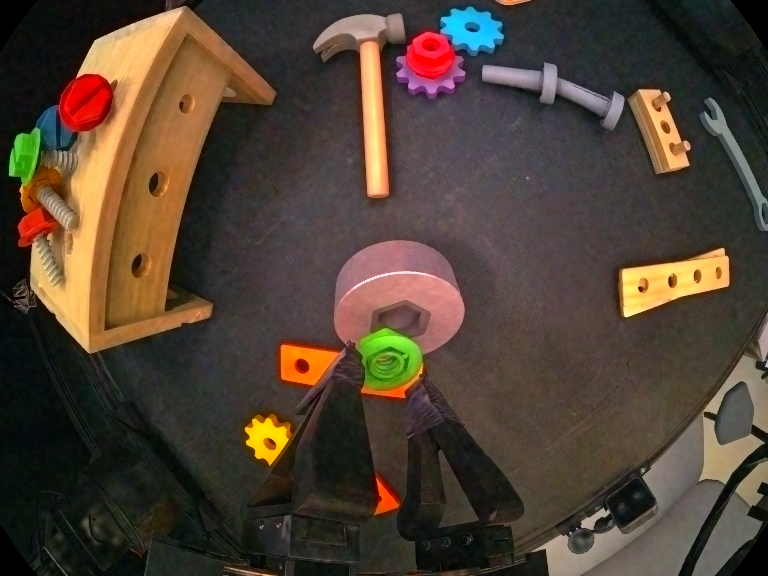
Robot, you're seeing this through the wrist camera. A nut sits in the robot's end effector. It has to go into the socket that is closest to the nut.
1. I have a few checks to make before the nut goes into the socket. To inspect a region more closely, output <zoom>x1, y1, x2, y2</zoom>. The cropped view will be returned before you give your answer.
<zoom>310, 270, 440, 400</zoom>
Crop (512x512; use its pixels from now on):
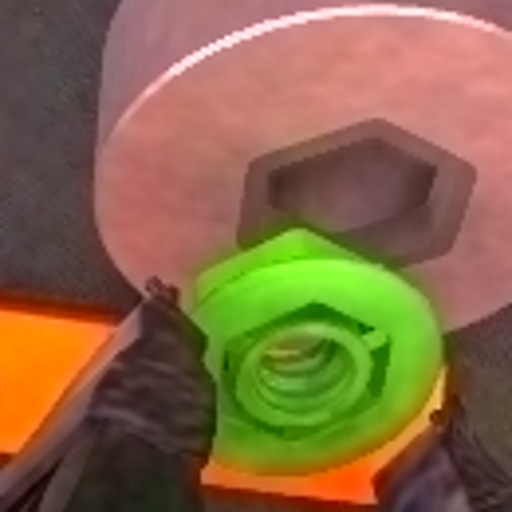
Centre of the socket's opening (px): (355, 209)
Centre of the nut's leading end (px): (286, 316)
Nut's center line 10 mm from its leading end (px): (301, 366)
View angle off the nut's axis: 39°
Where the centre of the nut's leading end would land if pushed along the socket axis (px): (279, 216)
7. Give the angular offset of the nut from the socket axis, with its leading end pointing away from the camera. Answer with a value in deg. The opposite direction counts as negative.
15
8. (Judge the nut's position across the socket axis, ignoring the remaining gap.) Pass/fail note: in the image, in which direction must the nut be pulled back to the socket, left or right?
Right
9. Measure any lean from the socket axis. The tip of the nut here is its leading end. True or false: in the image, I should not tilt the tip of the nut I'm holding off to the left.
True
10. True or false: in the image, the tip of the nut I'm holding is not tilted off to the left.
False
